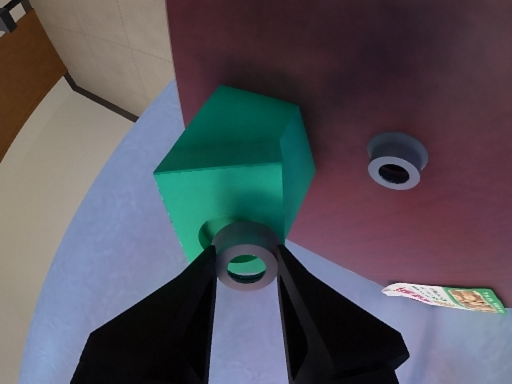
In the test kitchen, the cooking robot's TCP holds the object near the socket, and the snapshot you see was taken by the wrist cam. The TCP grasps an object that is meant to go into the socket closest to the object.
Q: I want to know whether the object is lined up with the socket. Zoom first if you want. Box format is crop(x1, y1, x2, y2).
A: crop(170, 150, 340, 320)
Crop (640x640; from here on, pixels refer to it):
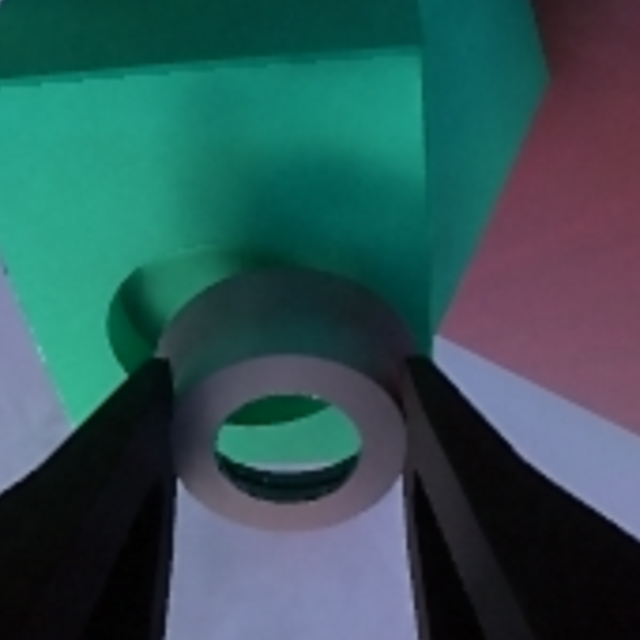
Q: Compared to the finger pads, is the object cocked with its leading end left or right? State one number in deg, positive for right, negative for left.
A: 0
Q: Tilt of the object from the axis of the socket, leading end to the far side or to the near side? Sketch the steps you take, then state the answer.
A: Leading end at x=287, y=381
10 mm back along its center line: x=287, y=426
If it were straight, that would be at x=283, y=437
The difference has a component of 9.9 px to the near side
At about 4.49 px/mm, that's 9.9 / 4.49 = 2.2 mm
Its tail end leans asin(2.2 / 10) = 13° that way, so its leading end points to the far side
Answer: Far side
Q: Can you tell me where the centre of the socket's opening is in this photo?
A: x=236, y=344
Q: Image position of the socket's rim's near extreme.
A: x=244, y=245
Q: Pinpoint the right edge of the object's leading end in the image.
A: x=419, y=391
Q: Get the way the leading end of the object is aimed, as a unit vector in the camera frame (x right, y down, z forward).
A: [-0.03, -0.38, 0.92]
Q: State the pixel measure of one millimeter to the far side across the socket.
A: 4.6
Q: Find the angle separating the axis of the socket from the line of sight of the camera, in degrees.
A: 47
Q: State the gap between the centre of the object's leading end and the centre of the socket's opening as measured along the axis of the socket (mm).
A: 6.3
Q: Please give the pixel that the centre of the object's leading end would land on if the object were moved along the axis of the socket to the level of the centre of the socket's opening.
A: x=290, y=349
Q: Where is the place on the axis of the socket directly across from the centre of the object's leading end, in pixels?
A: x=231, y=376
